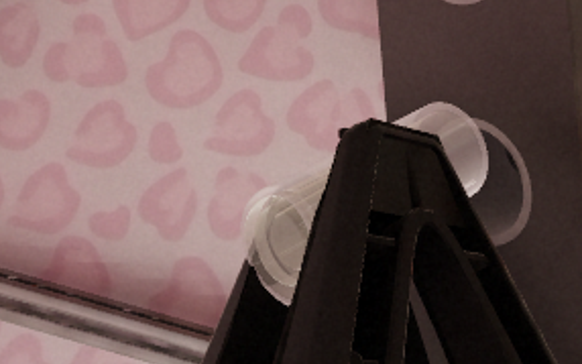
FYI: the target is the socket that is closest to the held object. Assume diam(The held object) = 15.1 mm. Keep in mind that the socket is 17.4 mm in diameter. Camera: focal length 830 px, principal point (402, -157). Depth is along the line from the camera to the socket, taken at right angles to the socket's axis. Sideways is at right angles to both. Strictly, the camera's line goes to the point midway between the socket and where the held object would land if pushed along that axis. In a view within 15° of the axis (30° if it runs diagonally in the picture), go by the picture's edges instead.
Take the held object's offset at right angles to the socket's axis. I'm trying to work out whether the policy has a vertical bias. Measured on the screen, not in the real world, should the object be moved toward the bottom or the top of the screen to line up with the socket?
Bottom

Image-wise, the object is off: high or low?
High

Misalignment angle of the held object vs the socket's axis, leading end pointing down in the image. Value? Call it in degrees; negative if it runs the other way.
-2
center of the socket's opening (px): (477, 180)
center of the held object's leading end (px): (448, 149)
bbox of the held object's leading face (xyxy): [410, 101, 488, 198]
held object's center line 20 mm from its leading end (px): (366, 196)
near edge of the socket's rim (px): (515, 161)
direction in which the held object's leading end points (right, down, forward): [0.62, -0.04, 0.78]
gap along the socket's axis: 6.0 mm
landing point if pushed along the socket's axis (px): (469, 139)
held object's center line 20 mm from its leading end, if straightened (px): (366, 190)
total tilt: 3 deg
